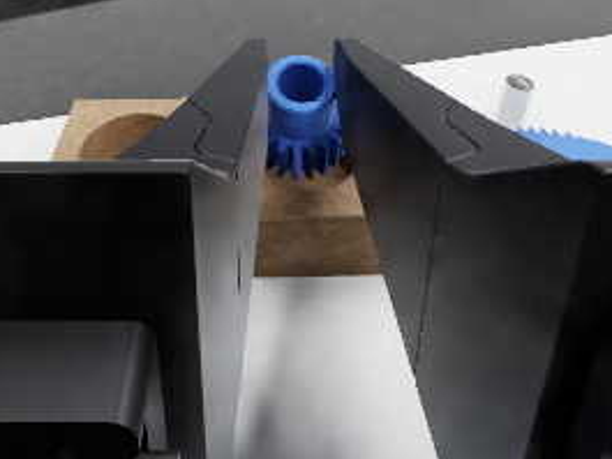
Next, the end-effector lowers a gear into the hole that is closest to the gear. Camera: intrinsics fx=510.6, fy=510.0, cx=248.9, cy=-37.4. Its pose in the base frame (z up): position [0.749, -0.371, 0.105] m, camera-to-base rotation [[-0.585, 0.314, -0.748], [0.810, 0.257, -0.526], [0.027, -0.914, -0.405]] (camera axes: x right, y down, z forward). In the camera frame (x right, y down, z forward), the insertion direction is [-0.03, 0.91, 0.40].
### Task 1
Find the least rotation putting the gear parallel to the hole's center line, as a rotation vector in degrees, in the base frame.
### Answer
[7, -13, 0]
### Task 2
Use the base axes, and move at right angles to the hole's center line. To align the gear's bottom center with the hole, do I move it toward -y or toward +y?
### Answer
+y
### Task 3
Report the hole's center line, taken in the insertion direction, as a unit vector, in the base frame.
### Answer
[0.00, 0.00, -1.00]
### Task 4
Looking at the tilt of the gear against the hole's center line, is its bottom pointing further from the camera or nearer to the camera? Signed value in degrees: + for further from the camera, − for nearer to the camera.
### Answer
14.9
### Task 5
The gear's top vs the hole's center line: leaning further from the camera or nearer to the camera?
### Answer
nearer
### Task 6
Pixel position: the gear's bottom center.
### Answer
(297, 136)
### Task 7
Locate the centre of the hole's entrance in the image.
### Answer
(304, 147)
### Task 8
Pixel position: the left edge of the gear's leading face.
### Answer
(250, 130)
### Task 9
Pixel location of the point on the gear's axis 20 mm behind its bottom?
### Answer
(301, 83)
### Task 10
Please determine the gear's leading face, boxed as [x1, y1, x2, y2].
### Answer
[250, 97, 344, 181]
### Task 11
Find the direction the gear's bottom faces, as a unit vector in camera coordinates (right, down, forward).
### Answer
[0.02, 0.78, 0.62]
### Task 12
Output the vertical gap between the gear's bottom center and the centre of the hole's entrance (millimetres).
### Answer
2.9 mm
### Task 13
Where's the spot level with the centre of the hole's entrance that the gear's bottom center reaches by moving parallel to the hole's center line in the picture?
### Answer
(296, 145)
